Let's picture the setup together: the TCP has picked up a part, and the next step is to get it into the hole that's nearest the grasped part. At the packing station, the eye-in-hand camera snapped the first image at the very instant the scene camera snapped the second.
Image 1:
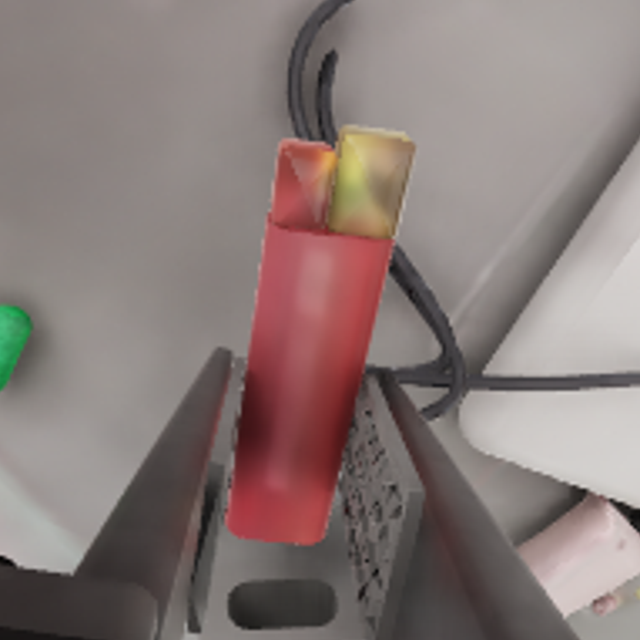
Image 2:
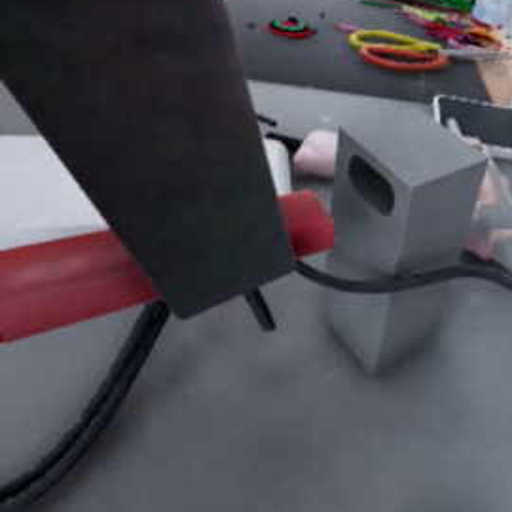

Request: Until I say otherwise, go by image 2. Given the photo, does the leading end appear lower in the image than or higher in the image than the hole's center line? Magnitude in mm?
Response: lower, 4.5 mm

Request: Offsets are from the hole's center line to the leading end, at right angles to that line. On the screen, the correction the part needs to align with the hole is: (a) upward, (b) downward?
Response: (a) upward

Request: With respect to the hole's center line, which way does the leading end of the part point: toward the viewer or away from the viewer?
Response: toward

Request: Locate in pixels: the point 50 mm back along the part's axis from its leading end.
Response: (100, 271)

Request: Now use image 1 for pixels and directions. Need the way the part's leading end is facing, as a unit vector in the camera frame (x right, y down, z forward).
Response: [-0.13, 0.85, 0.51]

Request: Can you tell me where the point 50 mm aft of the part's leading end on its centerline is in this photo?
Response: (315, 310)

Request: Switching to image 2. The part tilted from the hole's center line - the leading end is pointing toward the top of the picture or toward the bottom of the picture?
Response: down

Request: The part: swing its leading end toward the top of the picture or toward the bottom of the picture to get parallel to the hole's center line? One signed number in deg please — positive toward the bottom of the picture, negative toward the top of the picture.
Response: -6.7

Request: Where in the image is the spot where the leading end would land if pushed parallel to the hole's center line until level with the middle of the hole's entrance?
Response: (370, 200)

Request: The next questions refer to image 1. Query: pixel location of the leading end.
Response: (275, 527)

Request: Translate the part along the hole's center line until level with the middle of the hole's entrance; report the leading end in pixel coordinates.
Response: (276, 584)

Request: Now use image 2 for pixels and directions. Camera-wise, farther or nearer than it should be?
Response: Farther

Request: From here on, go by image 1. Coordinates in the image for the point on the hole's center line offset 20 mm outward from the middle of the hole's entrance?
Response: (280, 533)

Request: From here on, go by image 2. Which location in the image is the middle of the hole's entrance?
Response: (370, 185)

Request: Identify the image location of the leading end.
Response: (322, 218)

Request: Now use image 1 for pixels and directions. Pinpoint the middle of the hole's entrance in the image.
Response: (282, 603)

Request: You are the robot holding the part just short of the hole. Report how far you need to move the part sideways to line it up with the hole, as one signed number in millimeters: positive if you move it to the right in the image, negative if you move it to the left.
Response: +1.1 mm

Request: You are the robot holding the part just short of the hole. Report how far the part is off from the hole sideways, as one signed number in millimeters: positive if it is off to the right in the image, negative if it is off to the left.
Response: -1.1 mm
